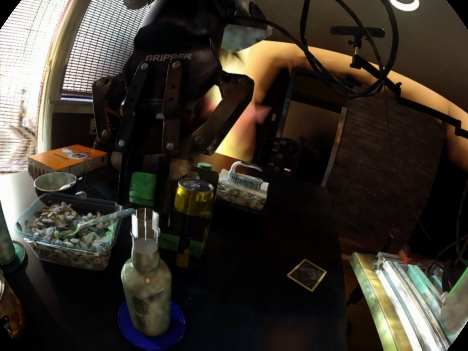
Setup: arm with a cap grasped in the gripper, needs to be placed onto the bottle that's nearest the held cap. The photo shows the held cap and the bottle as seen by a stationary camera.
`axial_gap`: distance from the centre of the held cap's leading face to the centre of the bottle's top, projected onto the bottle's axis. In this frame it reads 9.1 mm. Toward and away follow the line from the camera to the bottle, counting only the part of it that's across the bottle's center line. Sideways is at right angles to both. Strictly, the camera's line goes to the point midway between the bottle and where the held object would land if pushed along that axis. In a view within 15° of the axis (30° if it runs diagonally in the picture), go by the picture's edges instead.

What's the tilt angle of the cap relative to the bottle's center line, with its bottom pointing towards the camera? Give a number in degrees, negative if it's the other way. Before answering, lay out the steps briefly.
Bottom at [145, 203]
20 mm back along its center line: [149, 175]
If it were straight, that would be at [147, 177]
The difference has a component of 3.3 px farther from the camera
At about 0.47 px/mm, that's 3.3 / 0.47 = 7.0 mm
Its upper end leans asin(7.0 / 20) = 20° that way, so its bottom points closer to the camera
Final answer: 20

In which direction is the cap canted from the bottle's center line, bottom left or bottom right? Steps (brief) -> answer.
Bottom at [145, 203]
20 mm back along its center line: [149, 175]
If it were straight, that would be at [147, 177]
The difference has a component of 1.7 px right
At about 1.38 px/mm, that's 1.7 / 1.38 = 1.2 mm
Its upper end leans asin(1.2 / 20) = 3° that way, so its bottom points left
Final answer: left

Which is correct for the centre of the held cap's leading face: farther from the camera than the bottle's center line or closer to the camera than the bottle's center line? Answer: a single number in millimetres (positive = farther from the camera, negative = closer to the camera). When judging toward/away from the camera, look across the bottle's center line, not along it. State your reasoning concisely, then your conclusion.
Bottom at [145, 203], bottle at [145, 214]
Gap along the axis ≈ 9.1 mm
Pushed straight on, it lands at [144, 214]
Its miss has a component of 0.3 px farther from the camera
Scale that way ≈ 0.68 px/mm
Offset = 0.3 / 0.68 = 0.4 mm
Final answer: 0.4

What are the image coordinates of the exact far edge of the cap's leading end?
[145, 201]

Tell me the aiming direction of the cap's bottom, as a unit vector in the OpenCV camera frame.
[-0.13, 0.99, -0.10]

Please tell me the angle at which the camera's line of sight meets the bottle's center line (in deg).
60°
